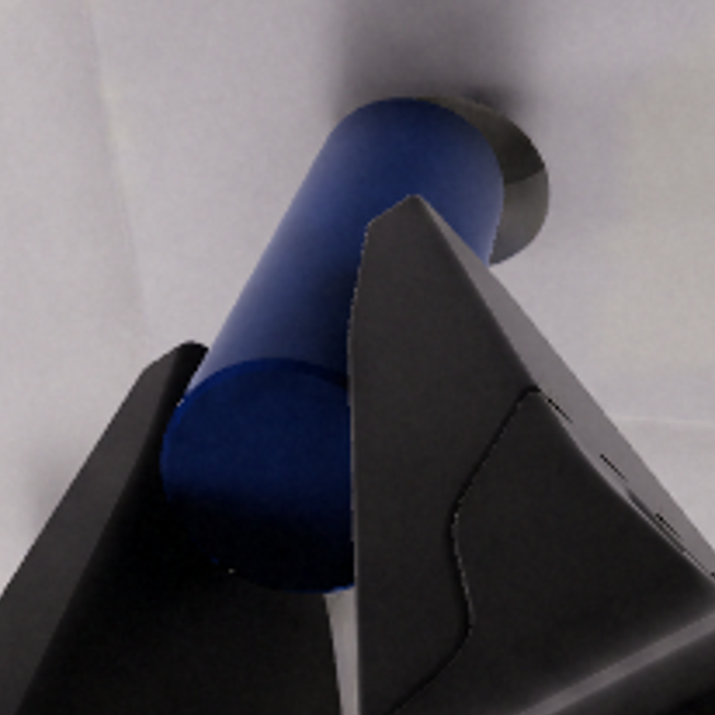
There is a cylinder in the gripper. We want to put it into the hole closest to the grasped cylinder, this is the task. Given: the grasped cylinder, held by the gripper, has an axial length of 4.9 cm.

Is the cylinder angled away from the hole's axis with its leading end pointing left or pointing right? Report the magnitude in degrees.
0°

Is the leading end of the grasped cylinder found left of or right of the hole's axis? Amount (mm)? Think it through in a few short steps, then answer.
Leading end at [410, 183], hole at [448, 185]
Gap along the axis ≈ 2.4 mm
Pushed straight in, it lands at [416, 168]
Its miss has a component of 35.9 px left
Scale that way ≈ 11.72 px/mm
Offset = 35.9 / 11.72 = 3.1 mm
So: 3.1 mm left

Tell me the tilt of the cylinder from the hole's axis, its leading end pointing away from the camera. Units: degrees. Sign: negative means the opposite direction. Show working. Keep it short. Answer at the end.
Leading end at [410, 183]
30 mm back along its center line: [347, 338]
If it were straight, that would be at [317, 410]
The difference has a component of 71.2 px toward the camera
At about 10.93 px/mm, that's 71.2 / 10.93 = 6.5 mm
Its back end leans asin(6.5 / 30) = 13° that way, so its leading end points away from the camera
So: 13

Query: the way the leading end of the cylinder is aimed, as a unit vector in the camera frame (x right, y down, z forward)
[0.22, -0.26, 0.94]
